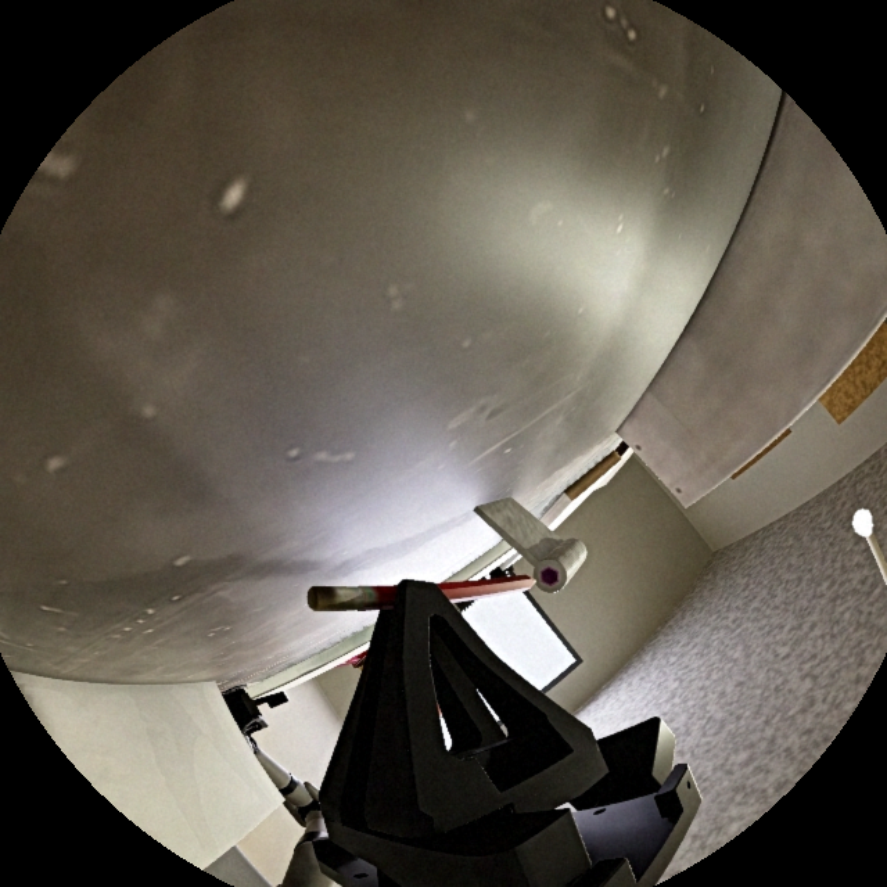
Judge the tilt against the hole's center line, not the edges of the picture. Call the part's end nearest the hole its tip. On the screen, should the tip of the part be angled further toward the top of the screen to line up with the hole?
Yes
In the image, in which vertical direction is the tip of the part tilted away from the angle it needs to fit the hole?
Down
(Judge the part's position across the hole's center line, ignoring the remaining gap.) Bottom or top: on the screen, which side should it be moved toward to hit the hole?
bottom
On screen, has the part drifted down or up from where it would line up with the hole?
Up
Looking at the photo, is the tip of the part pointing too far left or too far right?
It's pointing too far right.
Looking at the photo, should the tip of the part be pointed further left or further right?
It should be pointed further left.
